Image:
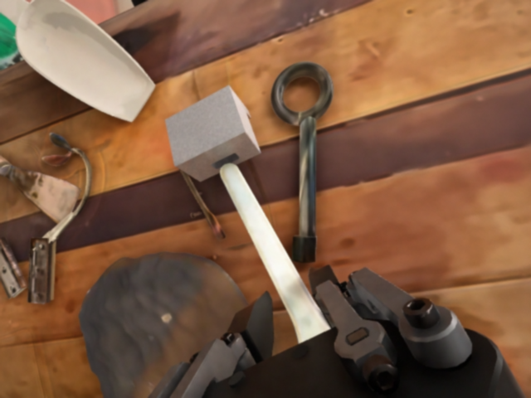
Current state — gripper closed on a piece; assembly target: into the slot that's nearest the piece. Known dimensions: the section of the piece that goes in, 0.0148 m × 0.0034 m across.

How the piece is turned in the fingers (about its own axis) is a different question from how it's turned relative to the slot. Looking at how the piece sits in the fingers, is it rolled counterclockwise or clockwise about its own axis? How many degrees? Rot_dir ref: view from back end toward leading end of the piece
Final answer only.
Clockwise, 16 degrees
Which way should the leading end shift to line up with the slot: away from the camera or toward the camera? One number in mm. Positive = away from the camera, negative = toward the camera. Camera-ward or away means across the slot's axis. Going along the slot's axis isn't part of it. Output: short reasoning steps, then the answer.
Leading end at [225, 164], slot at [225, 161]
Gap along the axis ≈ 4.3 mm
Pushed straight in, it lands at [224, 160]
Its miss has a component of 1.7 px toward the camera
Scale that way ≈ 0.75 px/mm
Offset = 1.7 / 0.75 = 2.3 mm
So: 2.3
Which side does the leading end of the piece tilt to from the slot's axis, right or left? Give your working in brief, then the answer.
Leading end at [225, 164]
50 mm back along its center line: [258, 225]
If it were straight, that would be at [244, 228]
The difference has a component of 14.4 px right
At about 1.51 px/mm, that's 14.4 / 1.51 = 9.5 mm
Its back end leans asin(9.5 / 50) = 11° that way, so its leading end points left
So: Left
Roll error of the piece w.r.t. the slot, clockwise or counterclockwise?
Clockwise
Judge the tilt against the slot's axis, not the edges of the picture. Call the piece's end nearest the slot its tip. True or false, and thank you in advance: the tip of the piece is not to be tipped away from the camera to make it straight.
False
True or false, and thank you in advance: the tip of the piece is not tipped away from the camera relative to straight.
True
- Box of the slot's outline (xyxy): [210, 152, 240, 169]
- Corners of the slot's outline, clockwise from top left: [210, 164], [235, 152], [240, 158], [216, 169]
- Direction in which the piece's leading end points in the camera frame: [-0.48, -0.85, 0.20]
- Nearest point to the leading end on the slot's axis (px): [226, 166]
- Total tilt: 14 degrees
